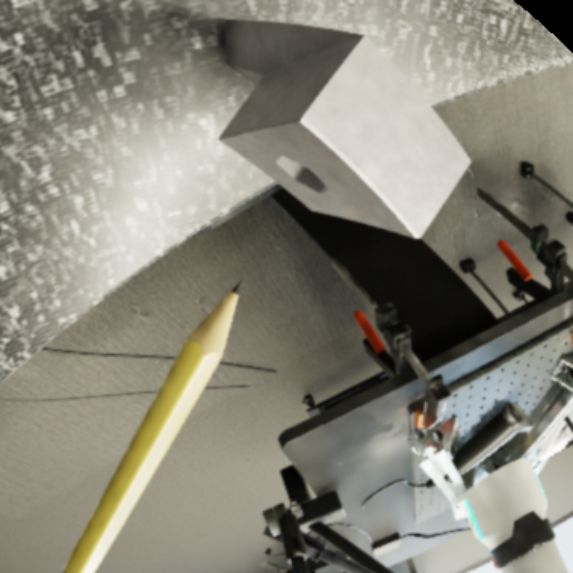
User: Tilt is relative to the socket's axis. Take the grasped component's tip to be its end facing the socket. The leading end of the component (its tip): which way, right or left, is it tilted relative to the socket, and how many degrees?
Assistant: Left, 4.8°
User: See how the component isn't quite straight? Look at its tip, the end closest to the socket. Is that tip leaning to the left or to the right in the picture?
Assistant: Left
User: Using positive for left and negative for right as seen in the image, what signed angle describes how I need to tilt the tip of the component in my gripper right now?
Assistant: -4.8°
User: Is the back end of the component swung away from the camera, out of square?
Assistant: No
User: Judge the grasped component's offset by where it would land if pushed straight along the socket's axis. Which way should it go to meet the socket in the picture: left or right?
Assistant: Left
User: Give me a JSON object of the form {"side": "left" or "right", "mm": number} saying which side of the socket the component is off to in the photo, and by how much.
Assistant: {"side": "right", "mm": 2.1}
